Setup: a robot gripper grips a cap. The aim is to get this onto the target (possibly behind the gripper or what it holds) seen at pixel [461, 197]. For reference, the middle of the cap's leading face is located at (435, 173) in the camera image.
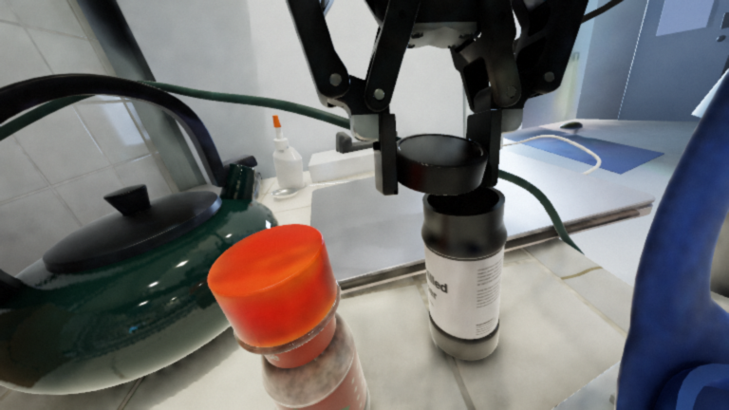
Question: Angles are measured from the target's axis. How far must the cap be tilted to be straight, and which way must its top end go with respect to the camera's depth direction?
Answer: 5.8 degrees, top end away from the camera
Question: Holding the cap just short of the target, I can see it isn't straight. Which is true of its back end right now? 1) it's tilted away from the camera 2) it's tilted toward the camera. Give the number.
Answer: 2
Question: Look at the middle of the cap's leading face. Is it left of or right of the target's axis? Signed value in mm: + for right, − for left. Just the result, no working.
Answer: -13
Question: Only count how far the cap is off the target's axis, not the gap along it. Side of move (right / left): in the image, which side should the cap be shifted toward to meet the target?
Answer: Right
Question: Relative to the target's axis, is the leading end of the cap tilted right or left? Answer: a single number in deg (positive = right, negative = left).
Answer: -10.5
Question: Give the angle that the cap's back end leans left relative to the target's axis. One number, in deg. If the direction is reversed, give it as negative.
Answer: -10.5
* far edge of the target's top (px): (459, 182)
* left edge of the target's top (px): (422, 198)
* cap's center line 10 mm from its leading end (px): (437, 155)
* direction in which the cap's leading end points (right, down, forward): [0.02, 0.83, 0.56]
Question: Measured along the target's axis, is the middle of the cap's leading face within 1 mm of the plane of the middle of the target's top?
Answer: no
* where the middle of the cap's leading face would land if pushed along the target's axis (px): (436, 197)
